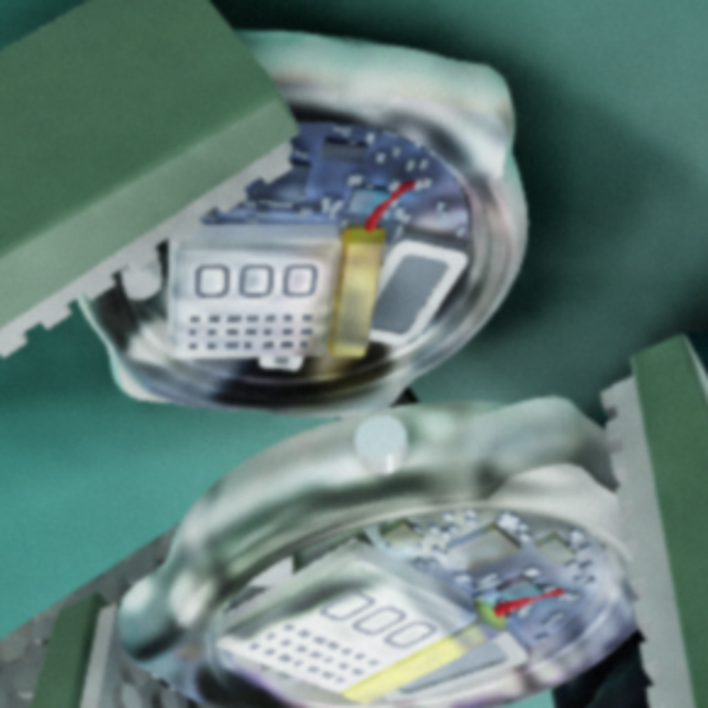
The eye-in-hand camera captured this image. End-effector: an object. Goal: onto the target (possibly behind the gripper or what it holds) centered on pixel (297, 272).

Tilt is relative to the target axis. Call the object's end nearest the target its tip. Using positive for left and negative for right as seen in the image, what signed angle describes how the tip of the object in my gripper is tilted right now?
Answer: 2°
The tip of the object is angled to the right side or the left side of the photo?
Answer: It is angled to the left side.
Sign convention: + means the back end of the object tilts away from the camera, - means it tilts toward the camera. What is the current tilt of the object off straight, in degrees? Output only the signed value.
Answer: +3
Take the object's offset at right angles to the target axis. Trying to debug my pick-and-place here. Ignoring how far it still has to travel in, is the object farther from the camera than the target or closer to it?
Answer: Farther
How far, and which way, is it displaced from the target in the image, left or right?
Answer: 6 mm right
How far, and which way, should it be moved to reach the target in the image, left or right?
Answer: 6 mm left
